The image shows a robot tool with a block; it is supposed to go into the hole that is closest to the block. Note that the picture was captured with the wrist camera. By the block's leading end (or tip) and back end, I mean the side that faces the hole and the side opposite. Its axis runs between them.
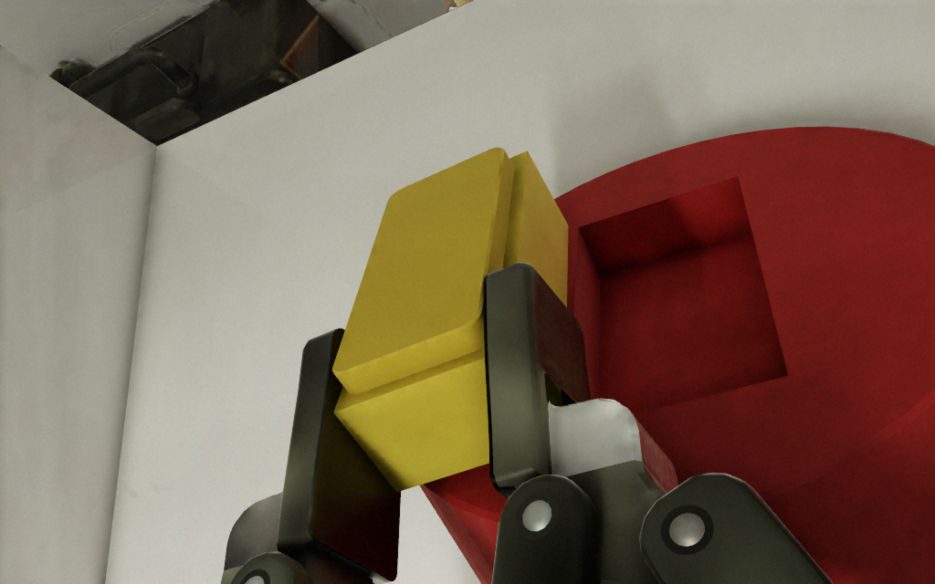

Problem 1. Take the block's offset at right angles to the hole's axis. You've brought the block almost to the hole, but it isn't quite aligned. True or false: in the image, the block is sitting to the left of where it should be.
True
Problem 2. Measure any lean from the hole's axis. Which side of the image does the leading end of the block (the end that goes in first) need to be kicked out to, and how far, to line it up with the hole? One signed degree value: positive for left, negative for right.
4°
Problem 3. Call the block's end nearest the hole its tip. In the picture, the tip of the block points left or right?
right
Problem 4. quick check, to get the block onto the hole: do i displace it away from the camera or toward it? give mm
away from the camera, 5.1 mm
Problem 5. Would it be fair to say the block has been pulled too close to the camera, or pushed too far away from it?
pulled
